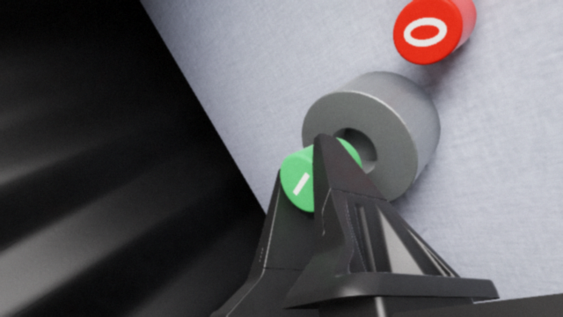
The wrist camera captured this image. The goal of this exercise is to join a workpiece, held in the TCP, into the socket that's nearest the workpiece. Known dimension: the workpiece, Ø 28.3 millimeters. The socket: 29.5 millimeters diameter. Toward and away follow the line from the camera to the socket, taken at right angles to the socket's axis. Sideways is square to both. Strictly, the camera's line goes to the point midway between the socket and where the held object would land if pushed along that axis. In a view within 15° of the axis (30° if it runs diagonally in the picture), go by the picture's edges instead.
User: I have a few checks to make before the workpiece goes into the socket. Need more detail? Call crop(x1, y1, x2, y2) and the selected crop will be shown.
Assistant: crop(290, 80, 420, 210)
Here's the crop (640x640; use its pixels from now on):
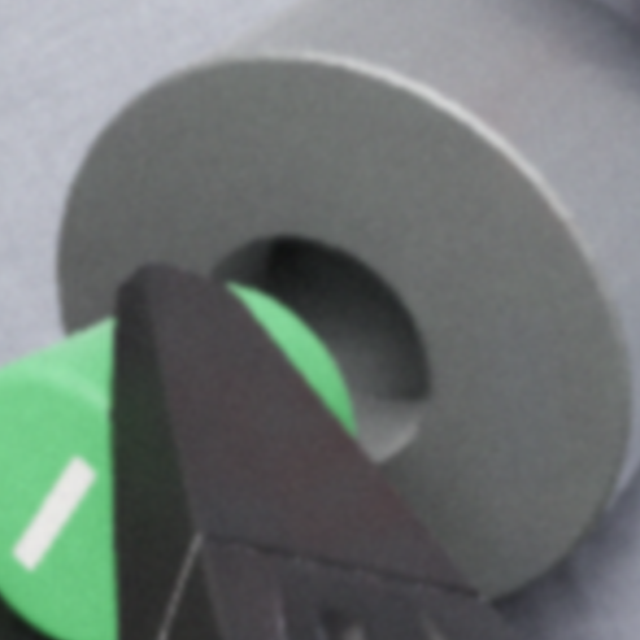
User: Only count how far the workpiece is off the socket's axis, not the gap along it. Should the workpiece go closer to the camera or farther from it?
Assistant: Farther
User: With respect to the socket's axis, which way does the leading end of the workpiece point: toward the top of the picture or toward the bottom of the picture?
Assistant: Down
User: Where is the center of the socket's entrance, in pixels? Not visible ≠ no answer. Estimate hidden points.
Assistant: (306, 355)
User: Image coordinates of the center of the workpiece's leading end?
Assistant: (239, 412)
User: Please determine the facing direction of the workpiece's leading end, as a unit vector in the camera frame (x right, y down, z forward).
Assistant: [0.70, -0.31, 0.65]
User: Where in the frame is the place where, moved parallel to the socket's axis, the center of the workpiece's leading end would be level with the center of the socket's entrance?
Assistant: (330, 330)
